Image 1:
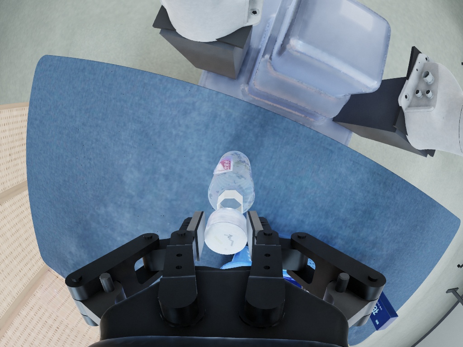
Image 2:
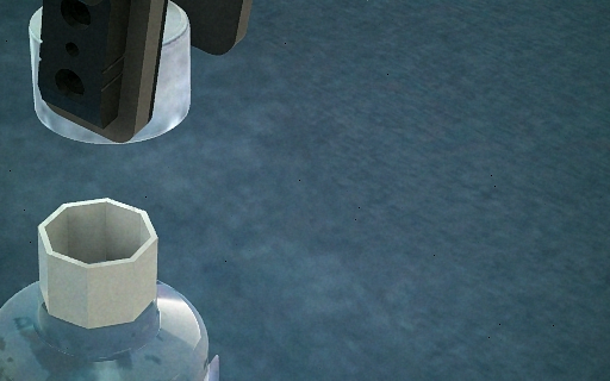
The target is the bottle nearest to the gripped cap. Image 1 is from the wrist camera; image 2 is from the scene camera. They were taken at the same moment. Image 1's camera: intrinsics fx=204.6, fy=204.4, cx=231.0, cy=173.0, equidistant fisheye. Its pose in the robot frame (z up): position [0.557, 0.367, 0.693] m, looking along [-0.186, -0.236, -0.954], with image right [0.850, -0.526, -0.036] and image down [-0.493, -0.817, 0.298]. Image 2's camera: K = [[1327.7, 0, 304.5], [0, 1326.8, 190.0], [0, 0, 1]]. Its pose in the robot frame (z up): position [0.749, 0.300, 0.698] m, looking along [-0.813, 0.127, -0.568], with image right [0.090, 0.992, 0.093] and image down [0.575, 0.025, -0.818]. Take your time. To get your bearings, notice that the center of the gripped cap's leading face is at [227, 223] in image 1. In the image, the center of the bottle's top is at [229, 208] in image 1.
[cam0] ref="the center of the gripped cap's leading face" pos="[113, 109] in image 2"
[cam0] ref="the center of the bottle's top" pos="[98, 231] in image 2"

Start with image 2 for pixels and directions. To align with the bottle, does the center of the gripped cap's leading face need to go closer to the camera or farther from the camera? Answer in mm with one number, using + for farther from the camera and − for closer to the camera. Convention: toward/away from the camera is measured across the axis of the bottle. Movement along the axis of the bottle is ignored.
1.6
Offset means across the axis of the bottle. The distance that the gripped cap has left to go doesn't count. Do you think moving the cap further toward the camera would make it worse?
Yes
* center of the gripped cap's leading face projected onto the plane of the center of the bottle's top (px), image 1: [229, 205]
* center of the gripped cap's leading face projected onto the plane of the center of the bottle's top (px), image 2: [111, 235]
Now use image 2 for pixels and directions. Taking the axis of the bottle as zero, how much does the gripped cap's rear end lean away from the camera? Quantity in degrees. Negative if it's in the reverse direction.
4
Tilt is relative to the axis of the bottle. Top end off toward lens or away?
away
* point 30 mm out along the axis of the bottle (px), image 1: [228, 224]
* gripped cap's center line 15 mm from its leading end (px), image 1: [226, 234]
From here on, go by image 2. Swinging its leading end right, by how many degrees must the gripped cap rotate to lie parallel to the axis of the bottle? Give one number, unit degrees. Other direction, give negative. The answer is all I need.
-3
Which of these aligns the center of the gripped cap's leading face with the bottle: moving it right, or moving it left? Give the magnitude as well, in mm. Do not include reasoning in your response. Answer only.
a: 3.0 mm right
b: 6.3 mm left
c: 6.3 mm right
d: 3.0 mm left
d
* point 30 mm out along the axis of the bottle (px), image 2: [99, 120]
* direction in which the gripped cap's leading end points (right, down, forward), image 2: [-0.04, 0.85, 0.52]
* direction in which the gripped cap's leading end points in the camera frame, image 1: [0.06, -0.37, 0.93]
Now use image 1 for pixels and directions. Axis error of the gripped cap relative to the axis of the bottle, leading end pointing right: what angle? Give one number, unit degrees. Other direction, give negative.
1
